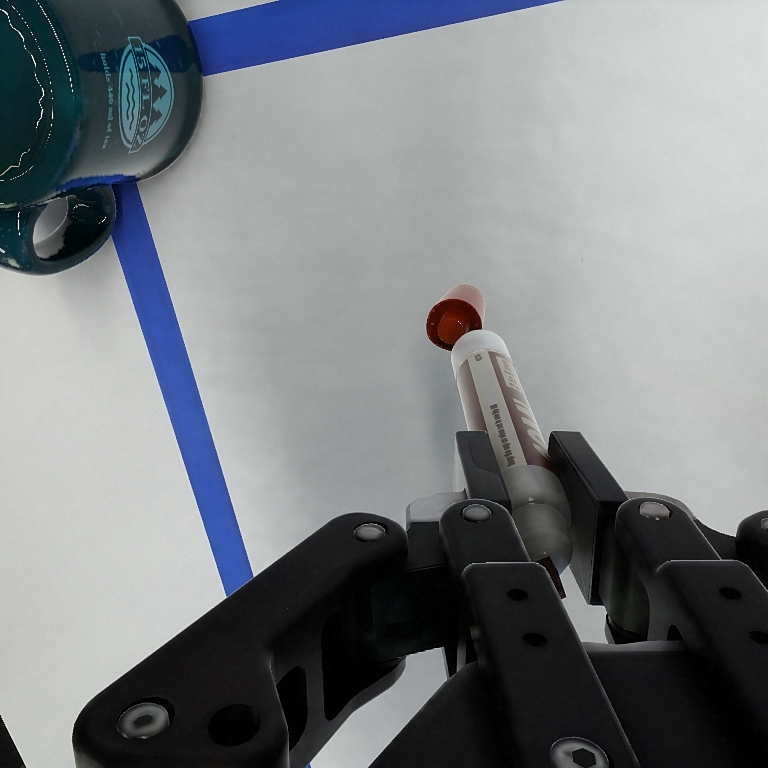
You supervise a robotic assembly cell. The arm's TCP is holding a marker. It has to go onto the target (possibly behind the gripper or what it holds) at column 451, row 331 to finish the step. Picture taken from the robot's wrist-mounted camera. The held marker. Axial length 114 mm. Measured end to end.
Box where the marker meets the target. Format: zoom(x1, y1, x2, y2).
zoom(430, 270, 560, 400)
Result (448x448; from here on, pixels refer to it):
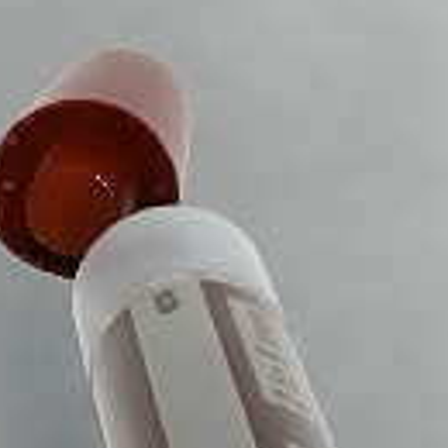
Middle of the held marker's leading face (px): (168, 294)
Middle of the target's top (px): (73, 211)
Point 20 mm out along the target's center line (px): (34, 290)
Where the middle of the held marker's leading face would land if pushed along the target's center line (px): (173, 281)
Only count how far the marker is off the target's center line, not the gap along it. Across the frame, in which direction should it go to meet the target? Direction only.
left
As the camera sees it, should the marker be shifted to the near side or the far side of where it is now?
the near side
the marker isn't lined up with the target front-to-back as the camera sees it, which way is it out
back, away from the camera
